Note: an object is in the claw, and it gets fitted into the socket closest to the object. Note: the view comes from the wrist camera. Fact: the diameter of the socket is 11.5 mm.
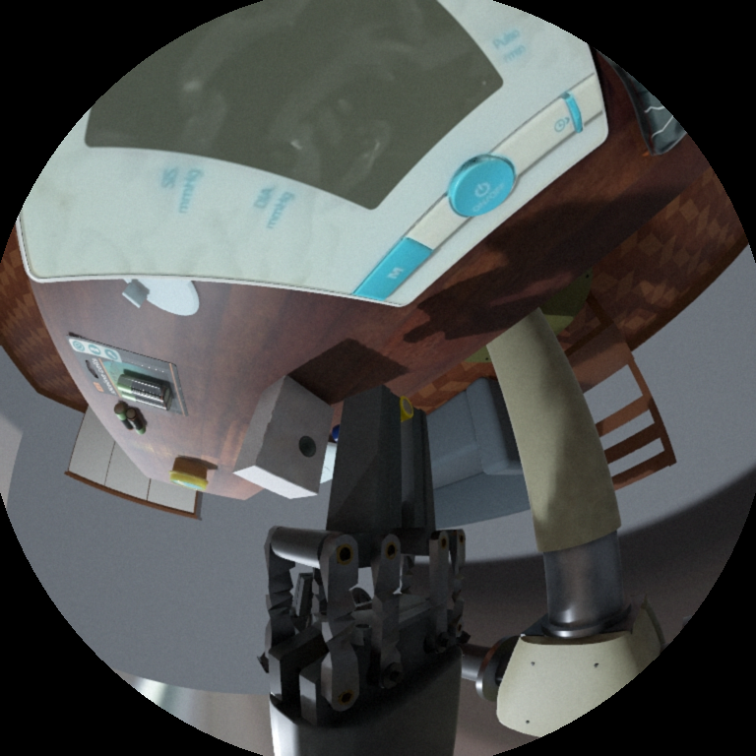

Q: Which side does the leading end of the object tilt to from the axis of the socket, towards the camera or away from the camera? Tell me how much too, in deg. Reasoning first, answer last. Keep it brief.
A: If it were straight, the object would be seen about 47° from end-on
It's seen about 48° from end-on
Its tail end leans 48 - 47 = 1° away from the camera, so its leading end points towards the camera
=> 1° towards
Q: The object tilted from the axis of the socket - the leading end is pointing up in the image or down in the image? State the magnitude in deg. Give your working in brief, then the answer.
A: Leading end at (336,435)
30 mm back along its center line: (382,417)
If it were straight, that would be at (381,418)
The difference has a component of 0.8 px up in the image
At about 2.18 px/mm, that's 0.8 / 2.18 = 0.4 mm
Its tail end leans asin(0.4 / 30) = 1° that way, so its leading end points down in the image
=> 1° down
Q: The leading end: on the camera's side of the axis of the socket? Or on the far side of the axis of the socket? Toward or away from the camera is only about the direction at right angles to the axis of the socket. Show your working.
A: Leading end at (336,435), socket at (307,446)
Gap along the axis ≈ 36.3 mm
Pushed straight in, it lands at (296,450)
Its miss has a component of 11.5 px towards the camera
Scale that way ≈ 1.22 px/mm
Offset = 11.5 / 1.22 = 9.4 mm
=> camera's side
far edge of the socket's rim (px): (313,444)
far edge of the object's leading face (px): (342,433)
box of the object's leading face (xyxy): [330, 426, 343, 444]
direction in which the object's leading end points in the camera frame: [-0.78, 0.40, 0.49]
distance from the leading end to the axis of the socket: 9.4 mm
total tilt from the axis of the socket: 1°
